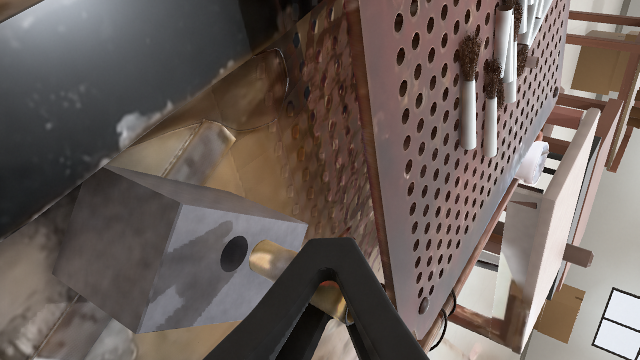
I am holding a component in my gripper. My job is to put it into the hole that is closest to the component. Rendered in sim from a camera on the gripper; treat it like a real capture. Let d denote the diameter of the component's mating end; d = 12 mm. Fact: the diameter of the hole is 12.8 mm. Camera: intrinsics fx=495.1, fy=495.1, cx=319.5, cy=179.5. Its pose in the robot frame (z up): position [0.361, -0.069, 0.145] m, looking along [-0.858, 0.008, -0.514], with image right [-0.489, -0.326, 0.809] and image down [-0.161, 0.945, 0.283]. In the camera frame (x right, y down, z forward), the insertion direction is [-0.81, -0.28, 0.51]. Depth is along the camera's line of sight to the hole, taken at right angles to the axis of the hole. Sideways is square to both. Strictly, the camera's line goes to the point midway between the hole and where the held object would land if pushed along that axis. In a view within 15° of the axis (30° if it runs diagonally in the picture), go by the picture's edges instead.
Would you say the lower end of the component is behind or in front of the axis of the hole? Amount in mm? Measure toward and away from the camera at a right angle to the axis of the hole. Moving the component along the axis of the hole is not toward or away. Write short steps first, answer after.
Leading end at (259, 254), hole at (234, 254)
Gap along the axis ≈ 7.9 mm
Pushed straight in, it lands at (241, 246)
Its miss has a component of 2.9 px away from the viewer
Scale that way ≈ 1.79 px/mm
Offset = 2.9 / 1.79 = 1.6 mm
Answer: Behind, 1.6 mm
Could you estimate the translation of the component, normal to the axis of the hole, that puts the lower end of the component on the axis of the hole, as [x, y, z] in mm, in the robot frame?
[2.4, 2.8, 0.0]
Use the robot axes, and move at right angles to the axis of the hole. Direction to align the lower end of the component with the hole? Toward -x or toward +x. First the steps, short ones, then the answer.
Move toward the bottom of the picture ≈ 3.3 mm, along [0.24, 0.97, 0.00]
Move away from the viewer ≈ -1.6 mm, along [-0.97, 0.24, 0.00]
x: 3.3 × 0.24 + -1.6 × -0.97 = 2.3 mm
Answer: +x
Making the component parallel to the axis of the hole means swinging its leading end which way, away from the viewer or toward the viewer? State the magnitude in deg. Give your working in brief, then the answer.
If it were straight, the component would be seen about 56° from end-on
It's seen about 57° from end-on
Its back end leans 57 - 56 = 1° away from the viewer, so its leading end points toward the viewer
Answer: Away, 1°
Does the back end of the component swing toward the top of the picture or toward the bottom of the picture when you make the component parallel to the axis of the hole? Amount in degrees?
Up, 1°
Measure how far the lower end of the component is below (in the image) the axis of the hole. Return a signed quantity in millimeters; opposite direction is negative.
-3.3
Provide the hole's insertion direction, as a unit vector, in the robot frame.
[0.00, 0.00, -1.00]
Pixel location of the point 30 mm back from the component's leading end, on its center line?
(335, 292)
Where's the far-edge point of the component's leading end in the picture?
(267, 259)
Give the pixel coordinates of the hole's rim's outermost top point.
(243, 236)
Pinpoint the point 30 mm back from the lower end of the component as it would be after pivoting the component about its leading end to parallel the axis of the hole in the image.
(335, 291)
